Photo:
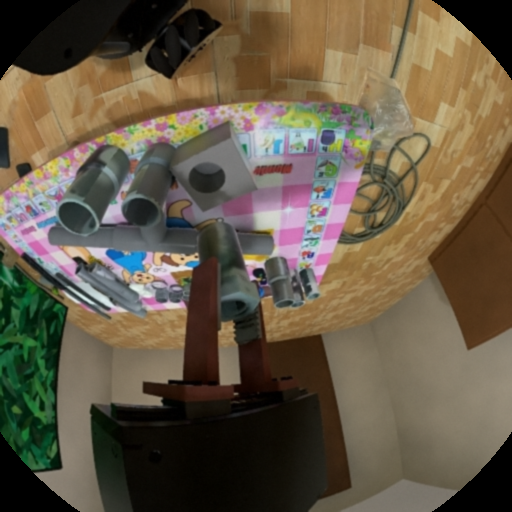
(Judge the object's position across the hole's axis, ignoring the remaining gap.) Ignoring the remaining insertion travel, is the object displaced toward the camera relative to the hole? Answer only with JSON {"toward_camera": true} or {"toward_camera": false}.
{"toward_camera": false}
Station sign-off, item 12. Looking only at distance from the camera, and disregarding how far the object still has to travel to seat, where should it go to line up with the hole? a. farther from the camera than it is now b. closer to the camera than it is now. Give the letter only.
b
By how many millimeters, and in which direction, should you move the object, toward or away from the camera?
17.0 mm toward the camera
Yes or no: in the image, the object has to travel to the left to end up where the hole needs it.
Yes
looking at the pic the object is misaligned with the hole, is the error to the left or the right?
to the right
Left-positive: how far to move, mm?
9.1 mm
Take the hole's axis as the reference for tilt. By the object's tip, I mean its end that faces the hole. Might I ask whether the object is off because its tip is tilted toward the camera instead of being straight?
No
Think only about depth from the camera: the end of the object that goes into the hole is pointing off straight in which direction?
Away from the camera
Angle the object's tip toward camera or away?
toward
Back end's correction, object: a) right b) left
b
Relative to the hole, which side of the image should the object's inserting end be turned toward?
Right
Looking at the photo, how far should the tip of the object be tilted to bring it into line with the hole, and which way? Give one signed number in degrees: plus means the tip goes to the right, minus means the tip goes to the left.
5.8°
